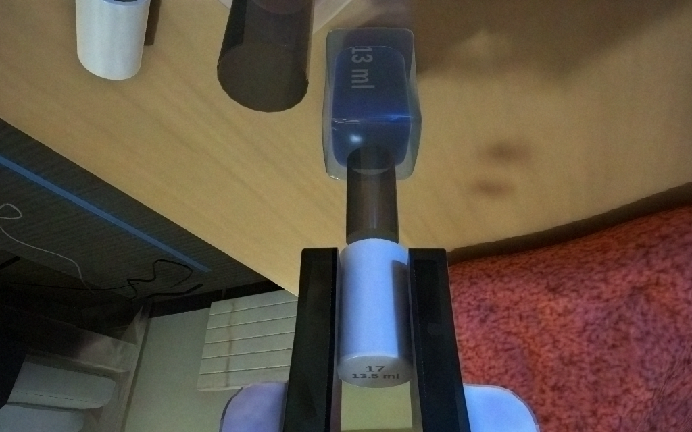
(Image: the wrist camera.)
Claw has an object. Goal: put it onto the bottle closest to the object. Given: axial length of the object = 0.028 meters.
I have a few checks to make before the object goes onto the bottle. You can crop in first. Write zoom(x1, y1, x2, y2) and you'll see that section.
zoom(260, 190, 500, 430)
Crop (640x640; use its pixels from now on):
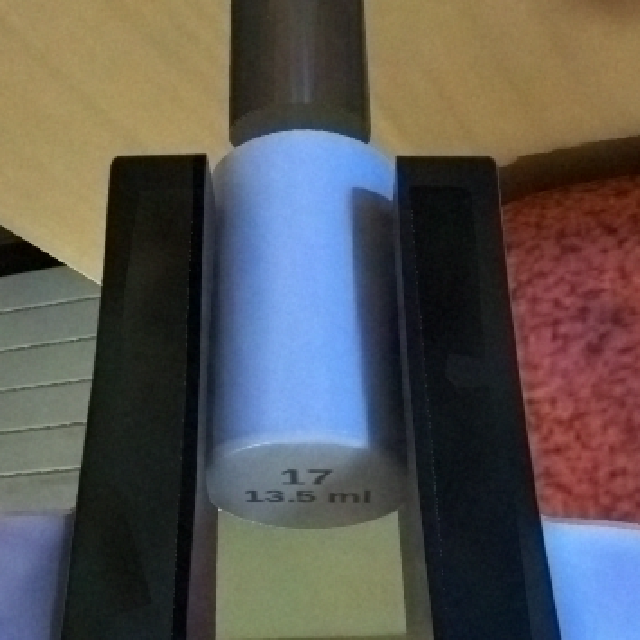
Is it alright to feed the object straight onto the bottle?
No. Swing the object's tail end 13° to the far side, pivoting on its leading end. Then push it straight on.
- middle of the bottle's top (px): (299, 137)
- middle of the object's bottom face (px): (303, 190)
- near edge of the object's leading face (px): (302, 128)
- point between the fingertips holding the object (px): (302, 217)
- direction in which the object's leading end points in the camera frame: [0.03, -0.73, 0.69]
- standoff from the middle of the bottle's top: 5.6 mm
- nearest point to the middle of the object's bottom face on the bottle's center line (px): (301, 191)
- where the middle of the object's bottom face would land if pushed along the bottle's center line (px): (302, 135)
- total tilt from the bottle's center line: 13°
